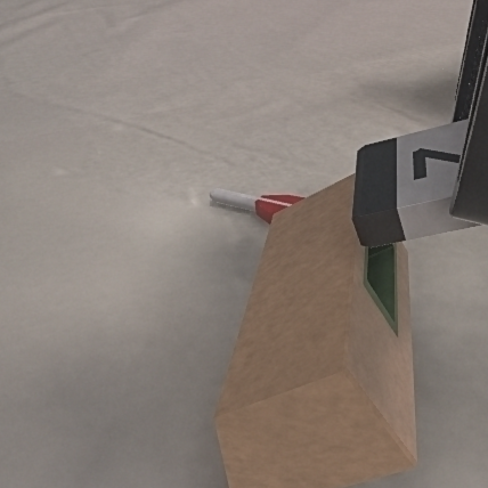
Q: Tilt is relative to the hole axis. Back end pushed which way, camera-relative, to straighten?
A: Toward the camera.
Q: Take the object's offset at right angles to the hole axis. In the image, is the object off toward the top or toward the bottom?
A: Top
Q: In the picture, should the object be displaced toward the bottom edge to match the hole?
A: Yes
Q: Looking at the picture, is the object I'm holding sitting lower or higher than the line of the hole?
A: higher
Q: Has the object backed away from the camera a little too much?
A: No
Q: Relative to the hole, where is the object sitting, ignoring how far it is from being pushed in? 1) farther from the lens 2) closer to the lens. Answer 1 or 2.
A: 2
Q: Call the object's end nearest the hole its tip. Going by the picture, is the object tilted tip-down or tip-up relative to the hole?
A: tip-up
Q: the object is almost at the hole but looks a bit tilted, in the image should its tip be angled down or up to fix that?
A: its tip should be angled down.
